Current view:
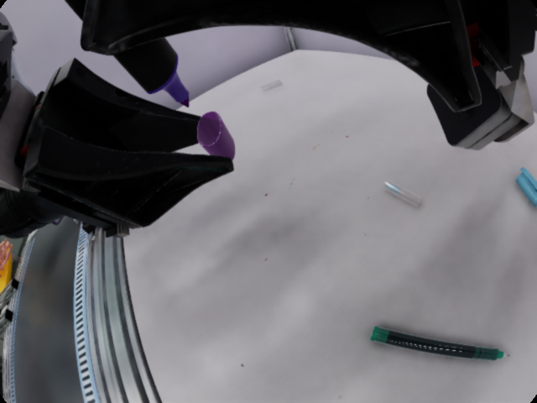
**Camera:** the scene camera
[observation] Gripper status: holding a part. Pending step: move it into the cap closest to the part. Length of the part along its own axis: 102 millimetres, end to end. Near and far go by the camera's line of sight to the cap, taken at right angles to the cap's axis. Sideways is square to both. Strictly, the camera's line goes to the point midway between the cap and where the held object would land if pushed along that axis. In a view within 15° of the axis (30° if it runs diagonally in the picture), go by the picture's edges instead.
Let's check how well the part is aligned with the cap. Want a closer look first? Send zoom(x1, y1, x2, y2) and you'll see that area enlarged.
zoom(120, 80, 260, 220)
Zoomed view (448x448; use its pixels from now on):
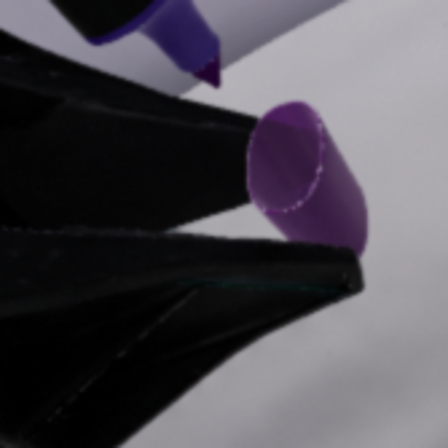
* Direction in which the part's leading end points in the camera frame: [0.21, 0.26, 0.94]
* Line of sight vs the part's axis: 51°
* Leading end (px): (219, 78)
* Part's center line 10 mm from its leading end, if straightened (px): (191, 40)
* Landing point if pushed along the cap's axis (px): (285, 166)
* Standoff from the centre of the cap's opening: 28.2 mm
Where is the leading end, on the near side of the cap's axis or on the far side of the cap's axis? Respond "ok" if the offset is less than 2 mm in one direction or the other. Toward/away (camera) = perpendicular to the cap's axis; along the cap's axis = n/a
Near side
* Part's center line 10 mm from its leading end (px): (188, 41)
